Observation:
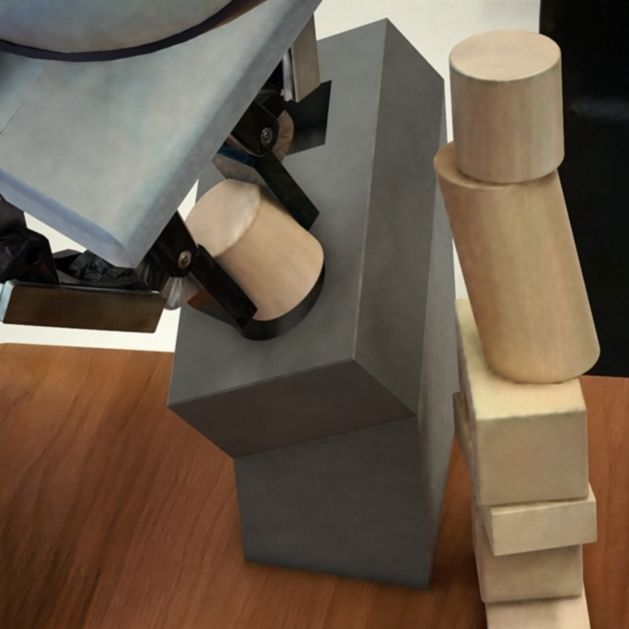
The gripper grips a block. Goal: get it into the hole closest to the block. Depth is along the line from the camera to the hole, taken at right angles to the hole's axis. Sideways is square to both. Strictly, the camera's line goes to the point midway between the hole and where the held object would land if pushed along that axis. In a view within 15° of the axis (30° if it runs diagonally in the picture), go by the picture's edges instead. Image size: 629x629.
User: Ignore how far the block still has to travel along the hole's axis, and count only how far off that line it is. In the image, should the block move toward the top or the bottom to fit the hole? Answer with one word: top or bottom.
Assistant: bottom
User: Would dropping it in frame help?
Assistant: Yes
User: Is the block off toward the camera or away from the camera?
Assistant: toward the camera
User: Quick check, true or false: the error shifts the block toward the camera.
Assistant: True
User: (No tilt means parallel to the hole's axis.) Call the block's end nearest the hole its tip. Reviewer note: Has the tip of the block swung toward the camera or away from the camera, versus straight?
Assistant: The tip has swung 8° toward the camera.
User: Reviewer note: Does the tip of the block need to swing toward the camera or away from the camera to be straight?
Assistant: The tip needs to swing 8° away from the camera.
